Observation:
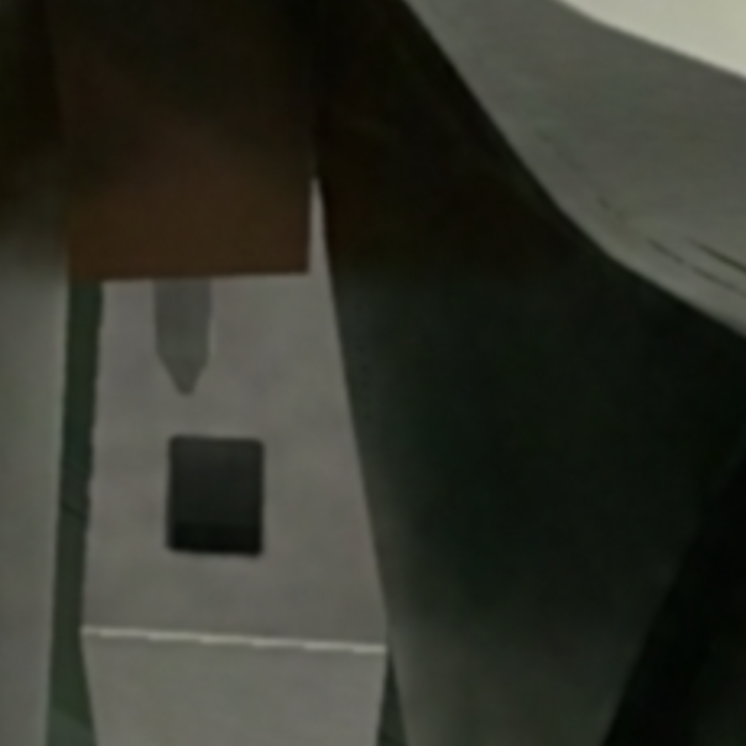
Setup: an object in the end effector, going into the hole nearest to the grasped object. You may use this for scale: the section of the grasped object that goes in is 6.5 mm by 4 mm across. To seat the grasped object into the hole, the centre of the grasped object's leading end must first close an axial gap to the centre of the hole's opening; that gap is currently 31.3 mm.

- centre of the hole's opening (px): [214, 494]
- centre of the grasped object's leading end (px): [185, 375]
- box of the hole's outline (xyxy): [163, 434, 264, 557]
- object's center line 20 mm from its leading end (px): [177, 203]
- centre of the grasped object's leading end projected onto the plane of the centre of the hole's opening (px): [193, 557]
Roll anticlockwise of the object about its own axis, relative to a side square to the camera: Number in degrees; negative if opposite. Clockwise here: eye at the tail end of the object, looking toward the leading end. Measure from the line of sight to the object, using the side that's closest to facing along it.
1
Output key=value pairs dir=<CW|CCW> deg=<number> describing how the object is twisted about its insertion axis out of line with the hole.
dir=CCW deg=5
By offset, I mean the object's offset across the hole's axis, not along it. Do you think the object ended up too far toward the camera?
Yes
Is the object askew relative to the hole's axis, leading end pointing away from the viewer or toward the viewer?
toward
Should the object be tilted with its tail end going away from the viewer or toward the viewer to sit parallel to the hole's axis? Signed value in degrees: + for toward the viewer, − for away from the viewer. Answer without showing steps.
5
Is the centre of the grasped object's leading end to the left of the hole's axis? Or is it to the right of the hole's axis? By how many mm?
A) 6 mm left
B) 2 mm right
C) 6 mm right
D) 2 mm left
D
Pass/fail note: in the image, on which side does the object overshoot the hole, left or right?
Left
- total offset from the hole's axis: 6 mm
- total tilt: 5°
